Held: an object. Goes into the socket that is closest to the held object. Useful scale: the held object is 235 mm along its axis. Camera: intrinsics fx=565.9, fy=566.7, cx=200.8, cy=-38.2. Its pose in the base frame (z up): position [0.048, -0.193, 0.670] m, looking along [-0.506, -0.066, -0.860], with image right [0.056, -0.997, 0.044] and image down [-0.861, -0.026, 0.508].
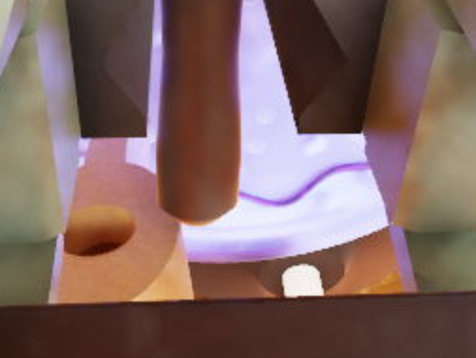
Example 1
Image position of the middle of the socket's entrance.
[94, 229]

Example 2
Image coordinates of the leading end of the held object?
[197, 216]

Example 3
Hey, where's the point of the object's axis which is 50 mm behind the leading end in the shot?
[200, 44]

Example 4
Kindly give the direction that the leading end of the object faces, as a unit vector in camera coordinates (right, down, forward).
[-0.02, 0.89, 0.46]

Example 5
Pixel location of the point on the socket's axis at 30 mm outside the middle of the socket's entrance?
[69, 143]

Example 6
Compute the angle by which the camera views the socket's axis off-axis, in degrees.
37°

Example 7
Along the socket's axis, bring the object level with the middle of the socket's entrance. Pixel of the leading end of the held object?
[198, 222]

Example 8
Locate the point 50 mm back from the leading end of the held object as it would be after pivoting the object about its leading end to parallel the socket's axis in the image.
[174, 54]

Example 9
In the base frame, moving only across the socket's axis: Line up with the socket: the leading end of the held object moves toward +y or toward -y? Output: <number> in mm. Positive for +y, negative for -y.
24.9

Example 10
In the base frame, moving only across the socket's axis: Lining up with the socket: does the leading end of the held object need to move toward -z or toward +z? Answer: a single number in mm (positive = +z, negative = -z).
-0.8

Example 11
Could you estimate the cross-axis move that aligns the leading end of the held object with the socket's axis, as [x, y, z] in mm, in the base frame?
[-3.5, 24.9, -0.8]

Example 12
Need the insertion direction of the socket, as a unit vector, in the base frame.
[-0.99, -0.14, 0.00]

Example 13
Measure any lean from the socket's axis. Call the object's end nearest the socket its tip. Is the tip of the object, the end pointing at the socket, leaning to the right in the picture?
No

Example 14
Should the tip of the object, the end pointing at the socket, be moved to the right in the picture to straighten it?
Yes
